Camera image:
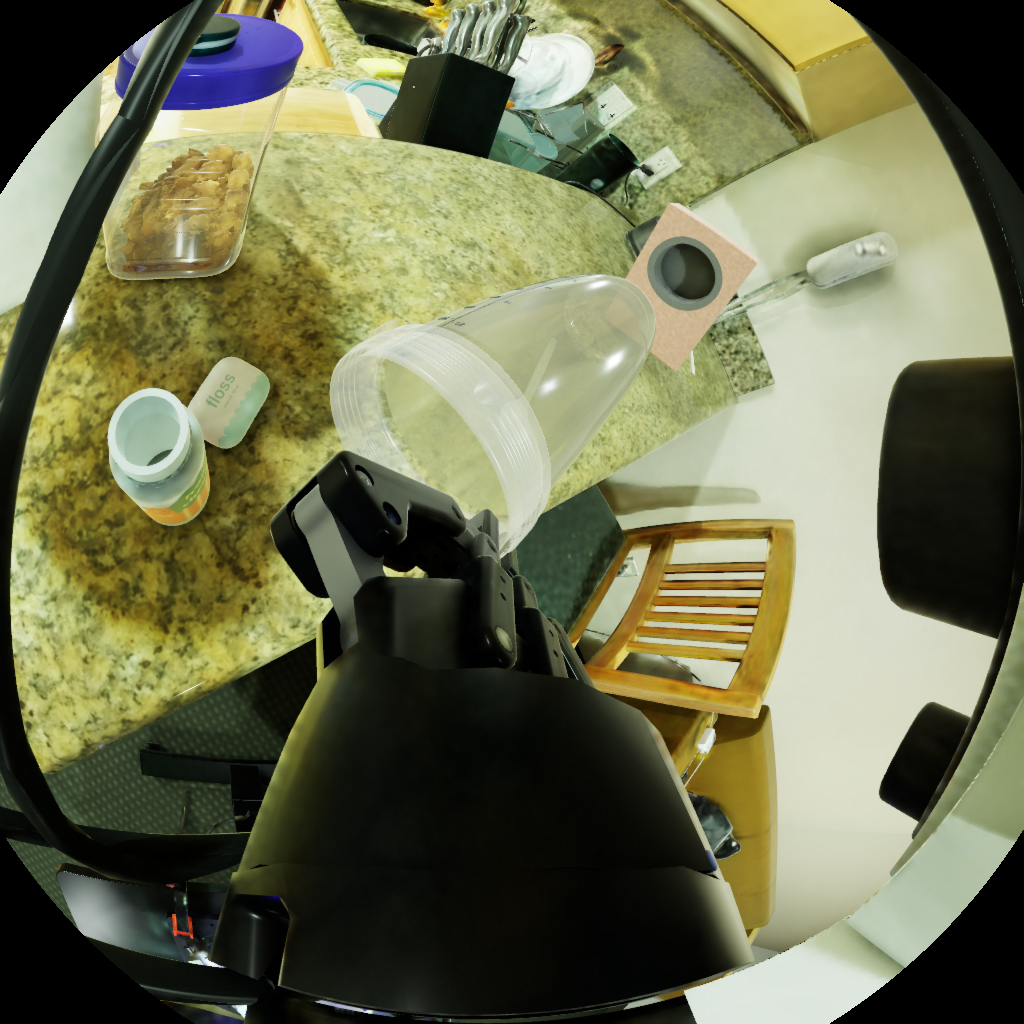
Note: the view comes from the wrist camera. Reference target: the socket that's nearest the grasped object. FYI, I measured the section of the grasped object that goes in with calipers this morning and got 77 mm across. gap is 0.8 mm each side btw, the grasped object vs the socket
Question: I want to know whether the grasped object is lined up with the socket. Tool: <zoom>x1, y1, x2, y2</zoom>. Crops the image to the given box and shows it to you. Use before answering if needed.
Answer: <zoom>310, 100, 850, 640</zoom>
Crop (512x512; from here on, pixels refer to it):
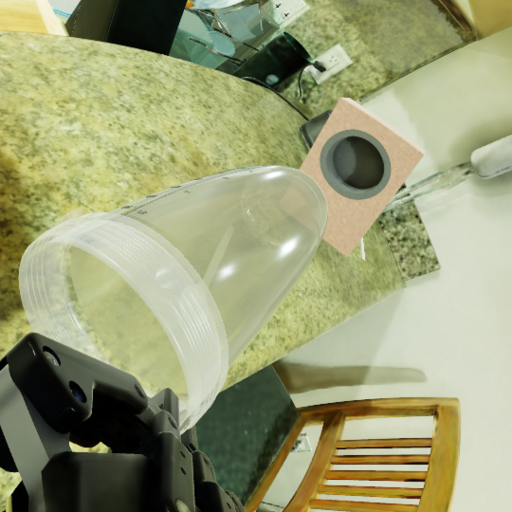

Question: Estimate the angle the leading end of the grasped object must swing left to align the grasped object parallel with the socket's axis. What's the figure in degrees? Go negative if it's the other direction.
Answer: 1

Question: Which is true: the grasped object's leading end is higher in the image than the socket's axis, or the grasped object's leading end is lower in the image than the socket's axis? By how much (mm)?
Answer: 5.7 mm higher

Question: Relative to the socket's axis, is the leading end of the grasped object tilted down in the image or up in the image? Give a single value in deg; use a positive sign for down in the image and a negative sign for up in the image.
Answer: -2
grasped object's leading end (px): (286,207)
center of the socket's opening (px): (354,164)
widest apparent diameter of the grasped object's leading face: 87 px
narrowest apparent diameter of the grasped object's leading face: 74 px
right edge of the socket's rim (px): (383,173)
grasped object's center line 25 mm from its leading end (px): (272,217)
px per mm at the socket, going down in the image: 0.7
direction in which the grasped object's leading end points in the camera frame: [0.58, -0.61, 0.54]

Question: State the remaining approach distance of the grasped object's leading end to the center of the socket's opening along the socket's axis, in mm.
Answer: Unclear from this far: roughly 249 to 305 mm. A closer look would settle it.
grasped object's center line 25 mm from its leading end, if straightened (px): (273,216)
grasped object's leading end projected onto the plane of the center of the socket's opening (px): (361,162)
